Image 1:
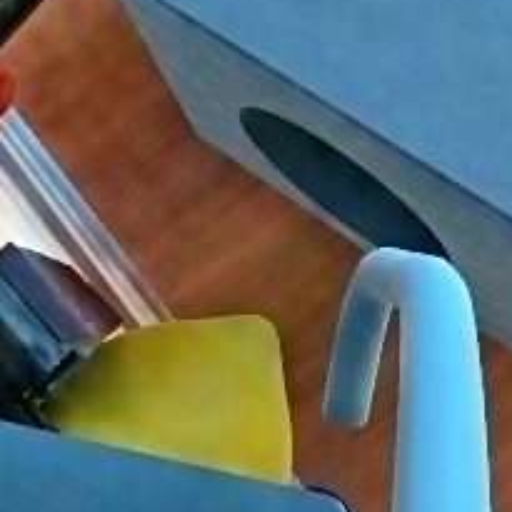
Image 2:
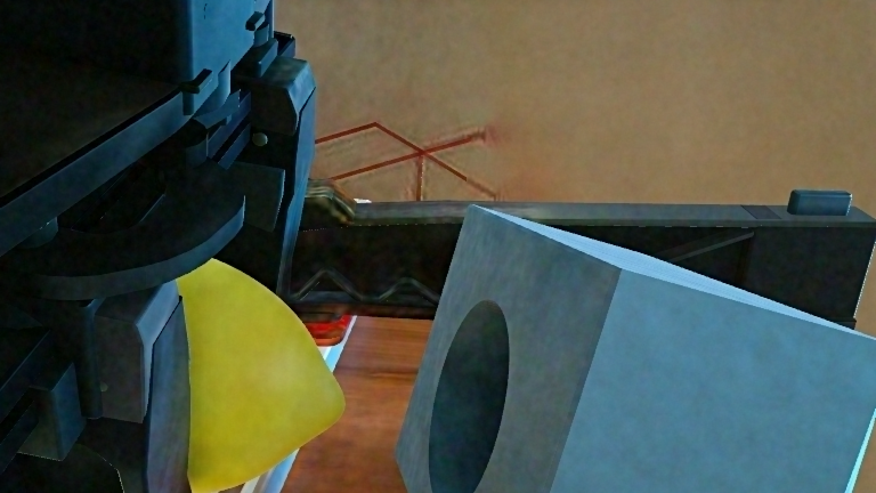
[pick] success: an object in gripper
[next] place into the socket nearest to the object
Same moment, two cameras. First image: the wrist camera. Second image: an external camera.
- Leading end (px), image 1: [268, 320]
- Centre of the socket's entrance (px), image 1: [341, 191]
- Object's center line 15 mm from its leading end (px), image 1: [206, 400]
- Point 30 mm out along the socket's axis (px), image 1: [221, 349]
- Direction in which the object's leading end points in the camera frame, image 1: [0.64, -0.74, 0.22]
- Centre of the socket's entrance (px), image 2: [465, 402]
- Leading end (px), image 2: [344, 408]
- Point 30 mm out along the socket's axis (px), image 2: [307, 367]
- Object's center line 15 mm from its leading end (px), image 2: [260, 390]
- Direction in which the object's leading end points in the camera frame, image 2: [0.94, 0.26, 0.24]
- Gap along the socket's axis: 22 mm
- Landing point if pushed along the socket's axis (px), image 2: [458, 432]
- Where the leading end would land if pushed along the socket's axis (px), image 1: [352, 208]
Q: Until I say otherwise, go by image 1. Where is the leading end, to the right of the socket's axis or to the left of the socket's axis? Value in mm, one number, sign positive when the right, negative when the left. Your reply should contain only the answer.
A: 3
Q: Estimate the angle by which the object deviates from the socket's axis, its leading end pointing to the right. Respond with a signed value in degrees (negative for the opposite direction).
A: 1
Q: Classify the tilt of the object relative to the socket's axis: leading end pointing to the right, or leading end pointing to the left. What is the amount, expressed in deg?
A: 1 degree right
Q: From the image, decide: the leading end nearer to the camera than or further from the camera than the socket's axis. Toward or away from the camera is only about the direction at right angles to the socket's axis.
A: Further
